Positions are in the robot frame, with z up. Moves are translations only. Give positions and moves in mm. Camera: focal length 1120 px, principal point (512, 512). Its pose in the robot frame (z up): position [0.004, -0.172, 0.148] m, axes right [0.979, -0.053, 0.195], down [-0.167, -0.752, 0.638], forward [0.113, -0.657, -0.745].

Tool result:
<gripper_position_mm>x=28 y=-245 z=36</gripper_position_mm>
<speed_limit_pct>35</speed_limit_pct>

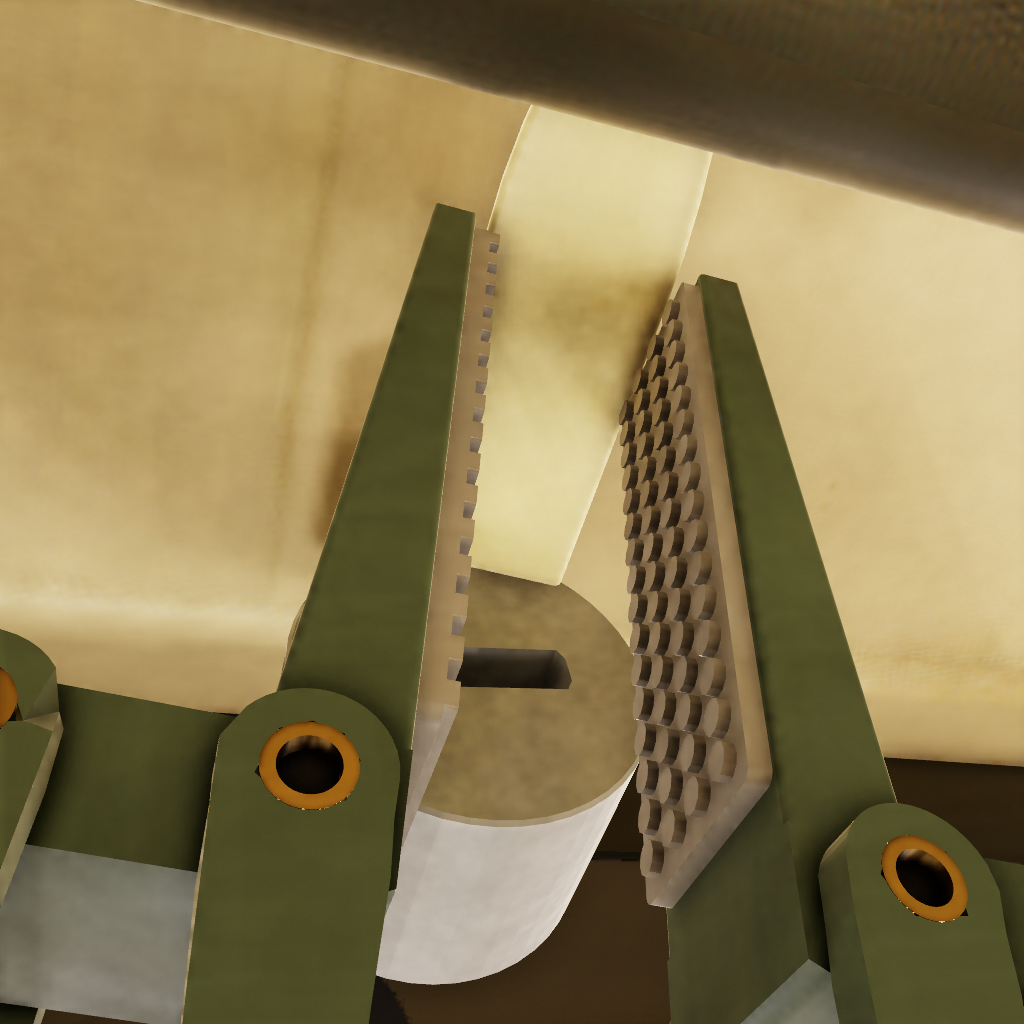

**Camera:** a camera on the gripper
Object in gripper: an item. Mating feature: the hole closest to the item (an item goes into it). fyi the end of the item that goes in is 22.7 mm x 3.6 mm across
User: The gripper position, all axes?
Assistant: x=28 y=-245 z=36
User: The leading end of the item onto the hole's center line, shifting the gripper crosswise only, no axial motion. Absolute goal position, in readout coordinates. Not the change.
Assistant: x=24 y=-244 z=53
